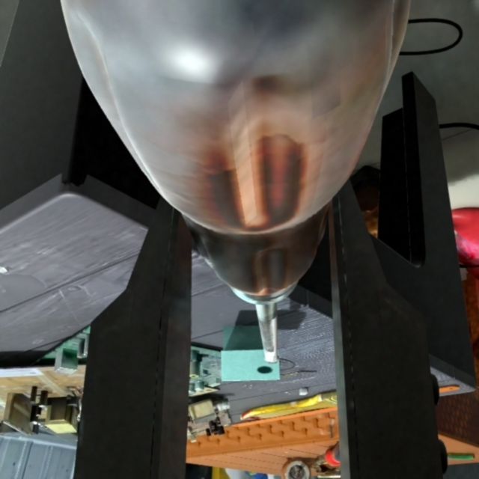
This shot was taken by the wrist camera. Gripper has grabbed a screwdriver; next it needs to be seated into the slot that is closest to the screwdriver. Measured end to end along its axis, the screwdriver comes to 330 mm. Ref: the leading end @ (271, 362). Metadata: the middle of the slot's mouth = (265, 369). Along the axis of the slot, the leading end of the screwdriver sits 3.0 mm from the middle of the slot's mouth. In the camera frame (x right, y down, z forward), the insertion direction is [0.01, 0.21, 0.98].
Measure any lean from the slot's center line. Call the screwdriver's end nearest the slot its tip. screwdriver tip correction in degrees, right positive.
-3.4

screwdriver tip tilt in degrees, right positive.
3.4

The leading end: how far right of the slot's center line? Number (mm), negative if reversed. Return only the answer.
+4.2

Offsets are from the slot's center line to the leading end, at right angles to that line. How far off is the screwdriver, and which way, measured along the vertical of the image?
4.2 mm toward the top

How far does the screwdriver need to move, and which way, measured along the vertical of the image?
4.2 mm toward the bottom

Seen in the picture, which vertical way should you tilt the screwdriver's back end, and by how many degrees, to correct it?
Down, 5.9°
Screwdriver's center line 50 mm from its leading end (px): (270, 352)
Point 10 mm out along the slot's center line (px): (265, 370)
